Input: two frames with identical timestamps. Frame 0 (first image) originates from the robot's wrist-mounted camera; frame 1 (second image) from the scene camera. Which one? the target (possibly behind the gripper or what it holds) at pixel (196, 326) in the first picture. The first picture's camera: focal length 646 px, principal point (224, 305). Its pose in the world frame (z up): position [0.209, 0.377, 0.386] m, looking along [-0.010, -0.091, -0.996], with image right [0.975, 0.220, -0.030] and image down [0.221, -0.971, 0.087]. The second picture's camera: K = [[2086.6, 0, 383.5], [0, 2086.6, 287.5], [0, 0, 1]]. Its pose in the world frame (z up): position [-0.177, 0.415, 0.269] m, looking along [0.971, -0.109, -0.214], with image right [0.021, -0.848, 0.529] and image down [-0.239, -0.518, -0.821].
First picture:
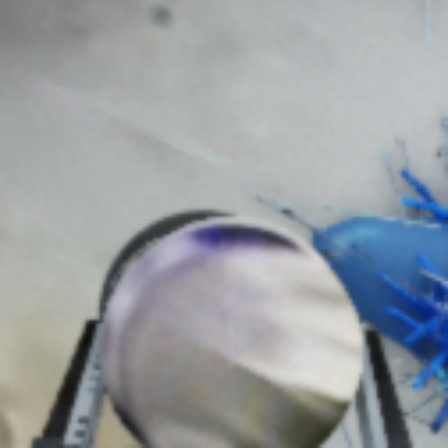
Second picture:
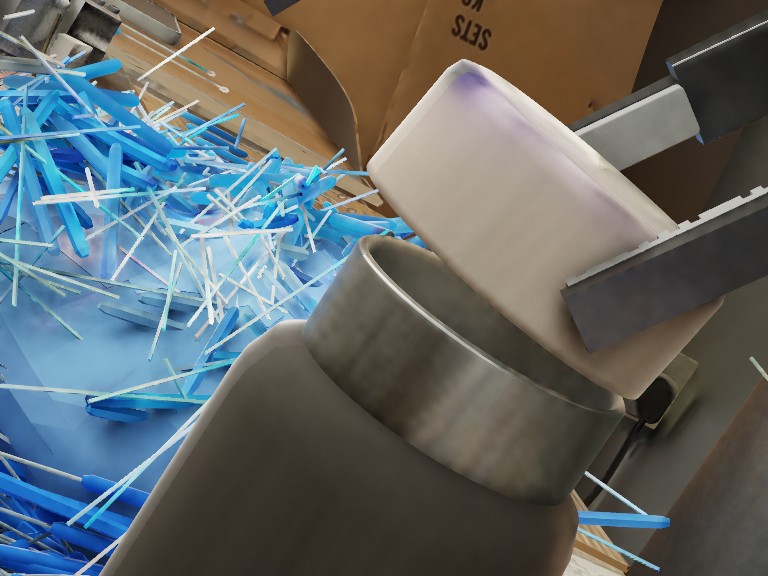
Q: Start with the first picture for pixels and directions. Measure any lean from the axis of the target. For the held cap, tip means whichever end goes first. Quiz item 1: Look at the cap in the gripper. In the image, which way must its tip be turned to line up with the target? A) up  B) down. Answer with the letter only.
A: B
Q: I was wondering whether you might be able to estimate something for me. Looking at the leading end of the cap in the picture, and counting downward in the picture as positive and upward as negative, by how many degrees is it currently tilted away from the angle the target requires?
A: -8°
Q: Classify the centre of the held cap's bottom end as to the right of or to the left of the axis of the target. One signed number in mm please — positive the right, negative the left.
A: 11.0
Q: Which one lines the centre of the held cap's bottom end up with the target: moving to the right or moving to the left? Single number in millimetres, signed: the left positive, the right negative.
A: 11.0
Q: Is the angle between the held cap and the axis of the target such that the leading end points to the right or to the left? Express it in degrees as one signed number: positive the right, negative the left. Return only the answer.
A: 1
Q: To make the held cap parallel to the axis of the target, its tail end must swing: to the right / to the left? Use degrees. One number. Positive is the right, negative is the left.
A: 1
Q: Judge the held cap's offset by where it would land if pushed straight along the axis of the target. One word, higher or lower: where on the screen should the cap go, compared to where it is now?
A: higher
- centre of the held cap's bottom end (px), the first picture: (232, 333)
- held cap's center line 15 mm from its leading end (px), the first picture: (230, 347)
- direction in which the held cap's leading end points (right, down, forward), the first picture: [0.05, -0.22, 0.97]
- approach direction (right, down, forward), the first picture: [0.03, -0.09, 1.00]
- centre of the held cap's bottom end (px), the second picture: (503, 278)
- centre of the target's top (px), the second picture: (495, 320)
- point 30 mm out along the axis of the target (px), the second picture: (583, 187)
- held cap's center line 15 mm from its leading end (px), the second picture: (555, 219)
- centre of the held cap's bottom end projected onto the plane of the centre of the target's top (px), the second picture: (487, 302)
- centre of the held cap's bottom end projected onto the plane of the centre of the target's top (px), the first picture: (232, 330)
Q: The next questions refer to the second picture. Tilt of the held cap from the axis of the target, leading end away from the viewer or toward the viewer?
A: toward
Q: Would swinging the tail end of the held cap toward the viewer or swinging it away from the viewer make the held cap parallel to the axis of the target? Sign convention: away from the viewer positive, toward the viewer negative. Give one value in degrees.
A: -2
